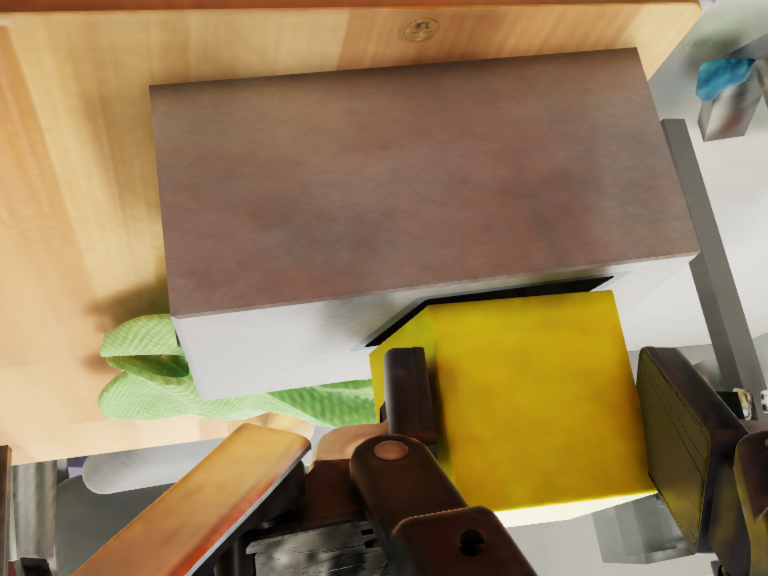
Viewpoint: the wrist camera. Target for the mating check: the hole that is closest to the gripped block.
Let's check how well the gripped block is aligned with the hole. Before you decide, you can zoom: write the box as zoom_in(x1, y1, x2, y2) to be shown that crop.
zoom_in(270, 106, 740, 576)
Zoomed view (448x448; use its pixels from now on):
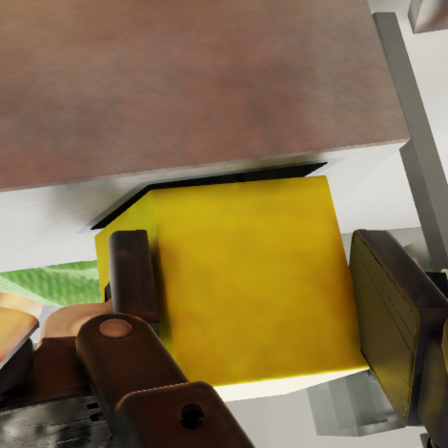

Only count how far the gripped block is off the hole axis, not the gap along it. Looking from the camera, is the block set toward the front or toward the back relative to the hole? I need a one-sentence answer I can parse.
It is set toward the front.

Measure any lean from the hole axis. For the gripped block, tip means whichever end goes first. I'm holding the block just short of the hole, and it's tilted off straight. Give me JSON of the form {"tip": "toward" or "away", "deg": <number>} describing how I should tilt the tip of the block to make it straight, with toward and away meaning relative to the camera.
{"tip": "toward", "deg": 4}

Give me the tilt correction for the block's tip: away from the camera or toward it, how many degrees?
Toward the camera, 4°

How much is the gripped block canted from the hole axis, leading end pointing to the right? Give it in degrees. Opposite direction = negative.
2

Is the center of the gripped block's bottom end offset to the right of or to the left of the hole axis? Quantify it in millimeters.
Left, 0.1 mm
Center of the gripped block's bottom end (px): (204, 206)
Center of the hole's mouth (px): (203, 197)
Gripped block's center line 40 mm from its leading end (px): (239, 388)
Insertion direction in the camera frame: [-0.17, -0.93, 0.33]
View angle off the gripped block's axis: 71 degrees
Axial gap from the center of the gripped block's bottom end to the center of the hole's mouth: 2.6 mm
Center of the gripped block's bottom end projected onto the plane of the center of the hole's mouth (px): (202, 195)
